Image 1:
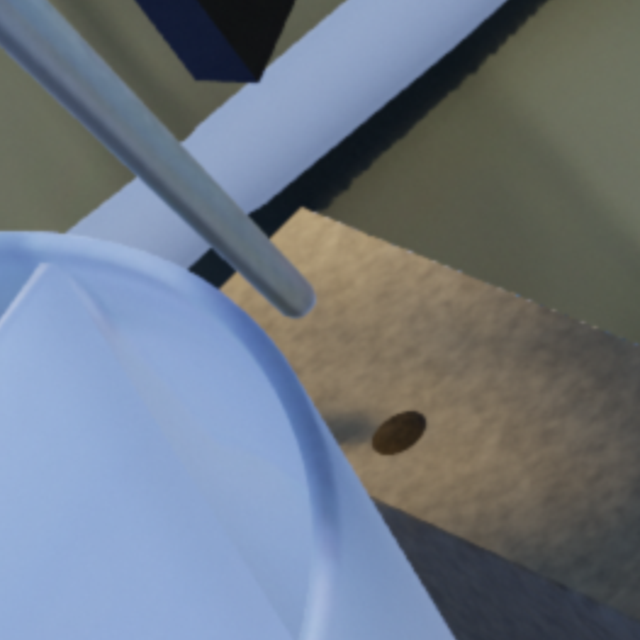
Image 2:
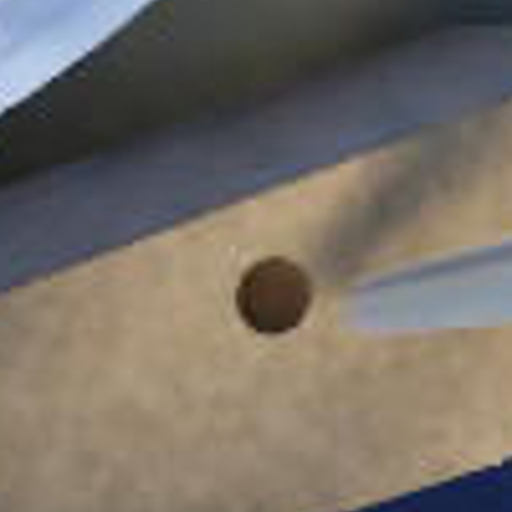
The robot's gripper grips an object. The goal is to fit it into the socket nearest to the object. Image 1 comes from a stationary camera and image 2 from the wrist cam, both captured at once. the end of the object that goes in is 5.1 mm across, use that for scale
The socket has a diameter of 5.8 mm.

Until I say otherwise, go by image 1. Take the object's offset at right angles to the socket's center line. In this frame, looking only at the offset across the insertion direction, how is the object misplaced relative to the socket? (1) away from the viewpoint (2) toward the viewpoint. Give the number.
2

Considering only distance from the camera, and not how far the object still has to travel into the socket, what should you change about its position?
Move it farther from the camera

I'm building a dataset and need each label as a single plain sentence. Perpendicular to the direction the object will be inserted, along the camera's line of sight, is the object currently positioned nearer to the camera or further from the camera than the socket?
It is positioned nearer to the camera.

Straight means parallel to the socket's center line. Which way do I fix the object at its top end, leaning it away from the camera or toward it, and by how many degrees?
Away from the camera, 2°

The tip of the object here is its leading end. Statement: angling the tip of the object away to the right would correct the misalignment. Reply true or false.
false

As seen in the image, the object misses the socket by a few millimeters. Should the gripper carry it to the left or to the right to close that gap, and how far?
To the right, 1 mm

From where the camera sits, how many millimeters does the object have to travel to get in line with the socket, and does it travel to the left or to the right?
1 mm, to the right
